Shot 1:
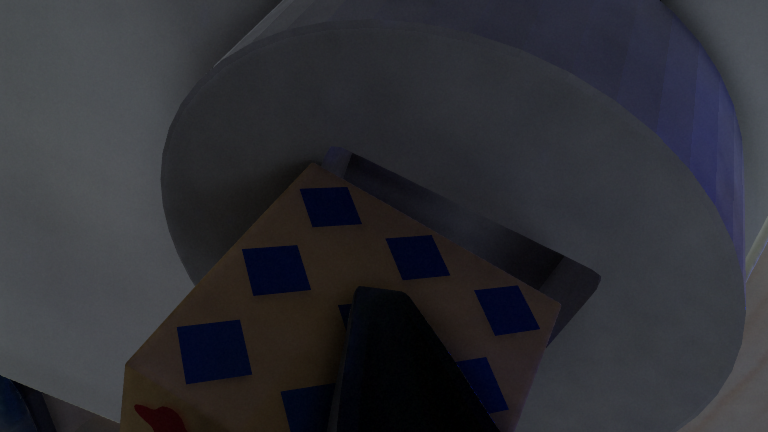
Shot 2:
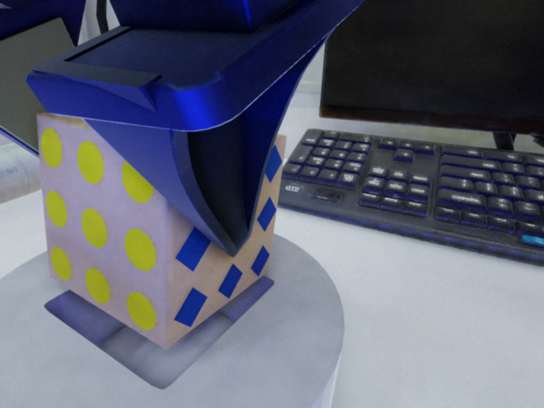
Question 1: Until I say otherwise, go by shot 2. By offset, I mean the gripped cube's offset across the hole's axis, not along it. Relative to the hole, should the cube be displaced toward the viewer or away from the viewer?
Toward the viewer
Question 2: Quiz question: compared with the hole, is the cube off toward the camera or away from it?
Away from it
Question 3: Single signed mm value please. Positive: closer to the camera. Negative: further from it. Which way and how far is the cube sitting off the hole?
-4.3
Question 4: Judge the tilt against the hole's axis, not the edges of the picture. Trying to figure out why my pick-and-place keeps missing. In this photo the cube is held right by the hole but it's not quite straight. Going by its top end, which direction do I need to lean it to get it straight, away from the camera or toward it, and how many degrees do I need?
Toward the camera, 3°
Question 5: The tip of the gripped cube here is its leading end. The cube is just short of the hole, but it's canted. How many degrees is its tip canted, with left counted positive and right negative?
+5°
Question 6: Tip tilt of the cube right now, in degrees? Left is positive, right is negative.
+5°
